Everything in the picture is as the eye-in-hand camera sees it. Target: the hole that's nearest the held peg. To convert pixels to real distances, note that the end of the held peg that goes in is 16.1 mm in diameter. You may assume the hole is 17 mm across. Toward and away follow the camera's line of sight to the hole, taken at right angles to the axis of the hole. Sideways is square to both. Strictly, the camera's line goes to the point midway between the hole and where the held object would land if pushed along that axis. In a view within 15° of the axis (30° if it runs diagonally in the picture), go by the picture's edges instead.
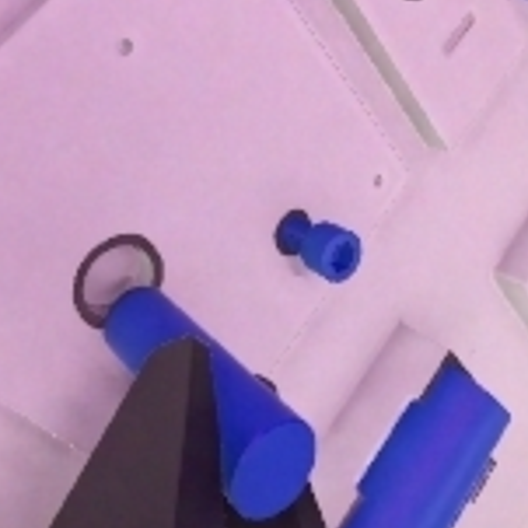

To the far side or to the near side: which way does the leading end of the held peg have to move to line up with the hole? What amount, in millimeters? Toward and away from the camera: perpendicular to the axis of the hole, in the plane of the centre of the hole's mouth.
Near side, 5.7 mm
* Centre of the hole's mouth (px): (119, 282)
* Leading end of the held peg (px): (136, 320)
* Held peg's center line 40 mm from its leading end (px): (240, 431)
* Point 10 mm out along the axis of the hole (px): (138, 300)
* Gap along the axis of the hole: 6.2 mm
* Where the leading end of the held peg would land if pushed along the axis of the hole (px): (125, 308)
